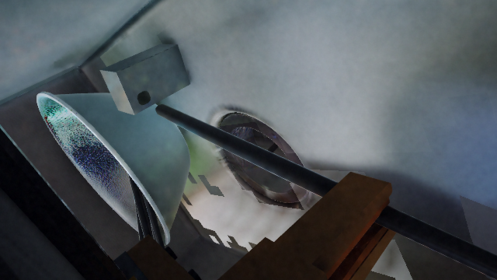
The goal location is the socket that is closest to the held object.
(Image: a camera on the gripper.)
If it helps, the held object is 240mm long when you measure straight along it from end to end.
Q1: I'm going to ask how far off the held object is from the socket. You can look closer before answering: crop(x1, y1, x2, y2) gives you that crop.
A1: crop(110, 50, 210, 150)
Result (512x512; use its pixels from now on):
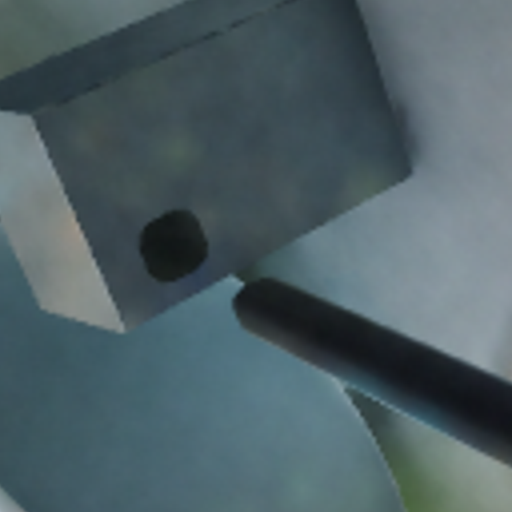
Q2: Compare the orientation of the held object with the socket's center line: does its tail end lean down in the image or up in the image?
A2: Down
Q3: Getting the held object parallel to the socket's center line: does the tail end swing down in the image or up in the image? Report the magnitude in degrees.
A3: Up, 4°
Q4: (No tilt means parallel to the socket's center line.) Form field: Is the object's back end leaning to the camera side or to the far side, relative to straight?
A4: The back end leans 12° to the camera side.
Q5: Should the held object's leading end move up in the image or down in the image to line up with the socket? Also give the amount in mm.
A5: Up, 5.5 mm
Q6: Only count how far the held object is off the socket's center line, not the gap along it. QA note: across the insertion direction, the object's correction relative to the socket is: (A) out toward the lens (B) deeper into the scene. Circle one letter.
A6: B
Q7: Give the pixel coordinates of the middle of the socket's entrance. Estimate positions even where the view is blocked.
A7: [173, 245]
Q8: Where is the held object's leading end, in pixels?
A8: [259, 303]
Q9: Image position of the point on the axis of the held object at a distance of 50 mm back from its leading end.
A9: [405, 372]
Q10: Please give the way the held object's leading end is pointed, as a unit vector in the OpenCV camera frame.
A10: [-0.56, -0.24, 0.79]
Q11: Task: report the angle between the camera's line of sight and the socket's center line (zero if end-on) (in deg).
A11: 31°
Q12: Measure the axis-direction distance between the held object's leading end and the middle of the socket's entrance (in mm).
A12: 27.9 mm
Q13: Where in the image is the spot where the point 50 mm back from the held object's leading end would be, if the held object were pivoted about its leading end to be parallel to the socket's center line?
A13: [484, 360]
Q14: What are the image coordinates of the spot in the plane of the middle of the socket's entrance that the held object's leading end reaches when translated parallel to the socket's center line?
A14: [157, 278]
